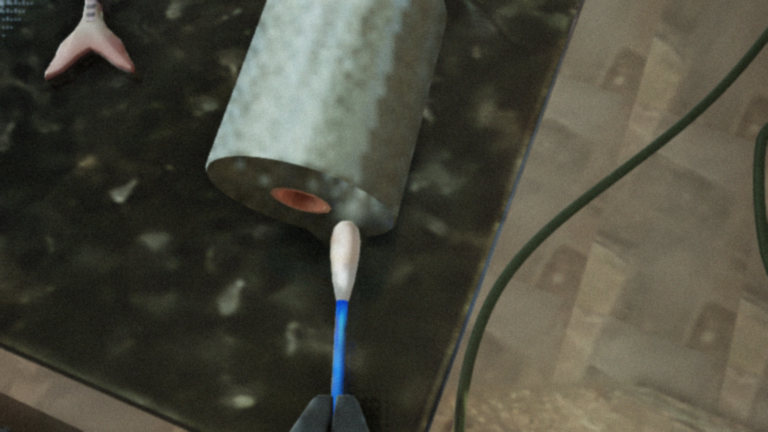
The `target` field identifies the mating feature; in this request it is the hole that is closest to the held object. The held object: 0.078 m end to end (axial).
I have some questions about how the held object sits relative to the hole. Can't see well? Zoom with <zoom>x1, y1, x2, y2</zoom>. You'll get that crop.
<zoom>200, 130, 450, 380</zoom>
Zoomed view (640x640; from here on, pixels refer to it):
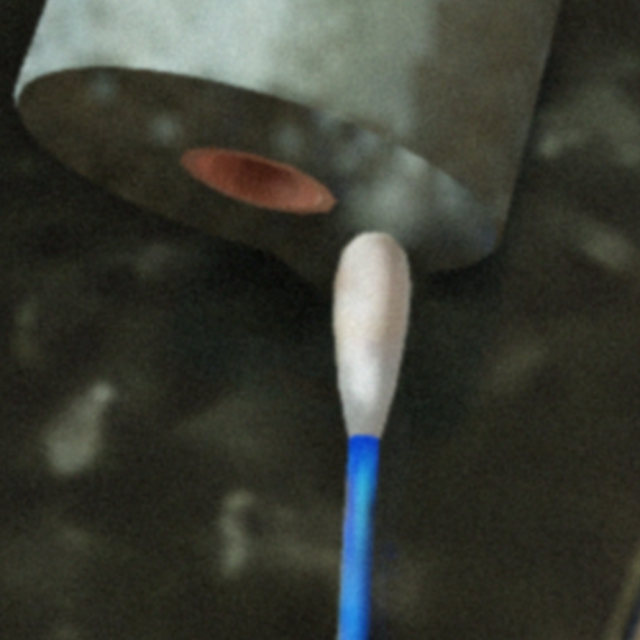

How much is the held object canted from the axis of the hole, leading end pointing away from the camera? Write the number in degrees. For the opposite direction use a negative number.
6.9

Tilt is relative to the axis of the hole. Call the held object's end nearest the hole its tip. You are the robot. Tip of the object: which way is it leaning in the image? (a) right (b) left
b

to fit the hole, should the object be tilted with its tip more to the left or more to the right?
right

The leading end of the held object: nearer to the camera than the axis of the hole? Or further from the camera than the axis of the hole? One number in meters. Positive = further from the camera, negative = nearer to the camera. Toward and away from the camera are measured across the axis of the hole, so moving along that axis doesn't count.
0.0024

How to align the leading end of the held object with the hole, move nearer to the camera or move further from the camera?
Nearer

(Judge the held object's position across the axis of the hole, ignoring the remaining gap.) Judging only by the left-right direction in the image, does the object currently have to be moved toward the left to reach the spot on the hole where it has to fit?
Yes

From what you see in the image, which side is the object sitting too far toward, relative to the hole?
The right
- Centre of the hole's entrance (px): (258, 181)
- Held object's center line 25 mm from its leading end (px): (358, 552)
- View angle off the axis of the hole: 72.4°
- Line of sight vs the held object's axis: 67.1°
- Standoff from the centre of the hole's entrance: 0.0007 m
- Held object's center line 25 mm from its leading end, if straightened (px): (287, 547)
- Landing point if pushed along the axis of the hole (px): (377, 226)
